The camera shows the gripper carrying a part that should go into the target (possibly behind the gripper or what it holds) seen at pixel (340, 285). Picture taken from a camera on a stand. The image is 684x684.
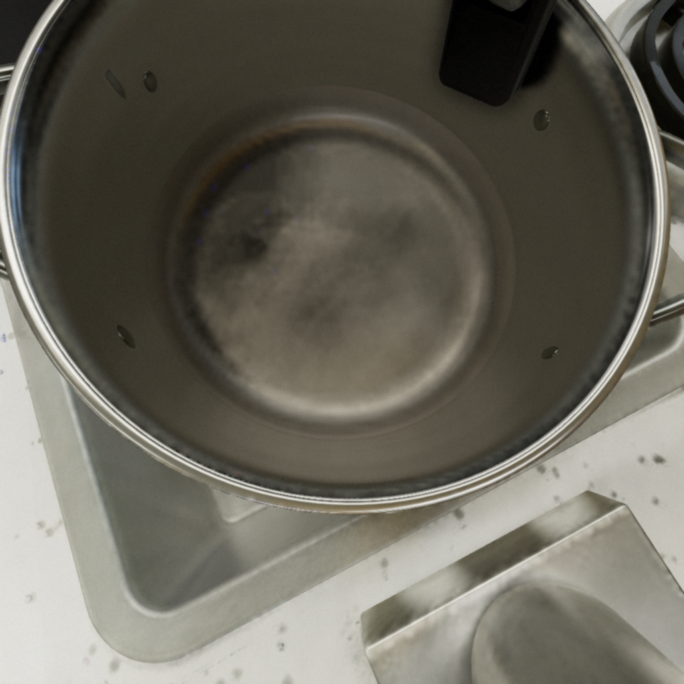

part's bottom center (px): (336, 267)
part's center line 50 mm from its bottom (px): (352, 191)
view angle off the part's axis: 19.9 degrees
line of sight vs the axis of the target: 23.1 degrees
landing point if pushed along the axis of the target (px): (338, 283)
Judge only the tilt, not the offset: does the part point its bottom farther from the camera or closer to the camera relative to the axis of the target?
farther
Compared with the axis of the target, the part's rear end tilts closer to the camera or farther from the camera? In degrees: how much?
closer, 7.0 degrees
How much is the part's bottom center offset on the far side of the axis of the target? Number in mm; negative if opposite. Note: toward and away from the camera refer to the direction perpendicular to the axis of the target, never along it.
1
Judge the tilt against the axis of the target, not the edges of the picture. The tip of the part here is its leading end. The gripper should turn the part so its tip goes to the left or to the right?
So the tip goes to the right.
